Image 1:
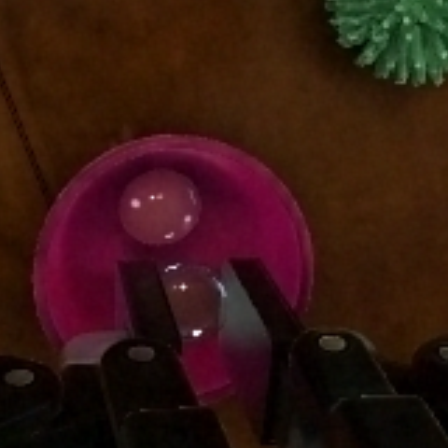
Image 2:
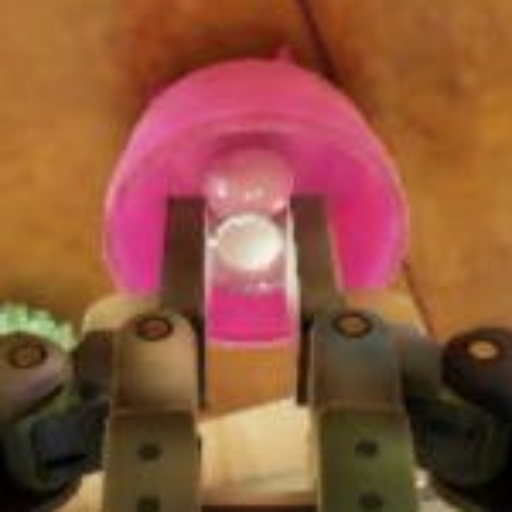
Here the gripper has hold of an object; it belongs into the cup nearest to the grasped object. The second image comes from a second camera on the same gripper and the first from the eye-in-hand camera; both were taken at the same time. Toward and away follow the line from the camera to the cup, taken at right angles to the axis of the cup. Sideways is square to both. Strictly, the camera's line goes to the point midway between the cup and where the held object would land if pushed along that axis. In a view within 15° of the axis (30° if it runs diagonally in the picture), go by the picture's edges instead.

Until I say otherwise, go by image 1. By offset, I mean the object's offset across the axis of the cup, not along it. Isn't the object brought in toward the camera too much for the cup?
No

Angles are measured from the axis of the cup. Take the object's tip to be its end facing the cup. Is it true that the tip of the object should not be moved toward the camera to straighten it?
Yes

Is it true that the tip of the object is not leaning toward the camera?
No
